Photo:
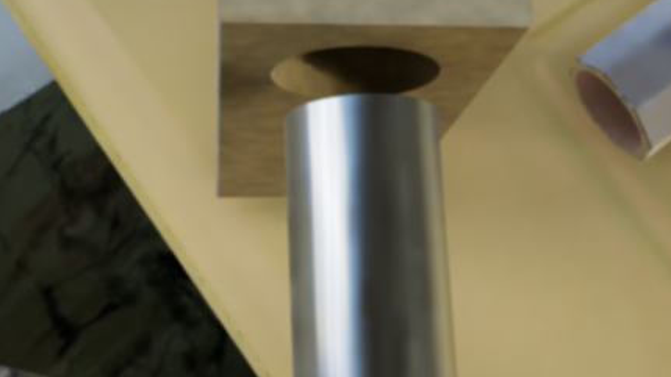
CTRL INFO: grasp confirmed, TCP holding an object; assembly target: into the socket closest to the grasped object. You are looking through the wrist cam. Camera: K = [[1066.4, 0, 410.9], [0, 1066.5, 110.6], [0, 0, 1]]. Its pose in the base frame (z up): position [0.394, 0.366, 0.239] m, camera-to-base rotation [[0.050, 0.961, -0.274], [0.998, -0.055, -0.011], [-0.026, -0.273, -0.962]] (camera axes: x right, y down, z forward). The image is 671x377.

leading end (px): (360, 114)
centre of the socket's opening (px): (356, 74)
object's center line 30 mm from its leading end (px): (373, 331)
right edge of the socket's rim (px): (440, 71)
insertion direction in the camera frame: [-0.05, -0.96, 0.27]
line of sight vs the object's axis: 74°
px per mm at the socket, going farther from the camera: 2.1

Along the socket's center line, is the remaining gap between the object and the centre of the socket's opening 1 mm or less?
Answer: no
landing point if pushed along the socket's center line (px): (359, 66)
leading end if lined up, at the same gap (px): (357, 121)

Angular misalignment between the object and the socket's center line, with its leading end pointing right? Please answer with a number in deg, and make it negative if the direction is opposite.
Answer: -1

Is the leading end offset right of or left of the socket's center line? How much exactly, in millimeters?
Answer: 0 mm

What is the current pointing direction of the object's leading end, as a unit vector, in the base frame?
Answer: [-1.00, -0.02, 0.00]

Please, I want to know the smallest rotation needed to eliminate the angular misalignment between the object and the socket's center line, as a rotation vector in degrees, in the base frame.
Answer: [0, 0, -1]

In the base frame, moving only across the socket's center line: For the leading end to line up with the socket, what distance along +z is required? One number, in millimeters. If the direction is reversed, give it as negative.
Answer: -4

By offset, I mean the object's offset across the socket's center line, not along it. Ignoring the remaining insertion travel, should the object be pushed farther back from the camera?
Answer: Yes.

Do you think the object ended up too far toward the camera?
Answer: Yes
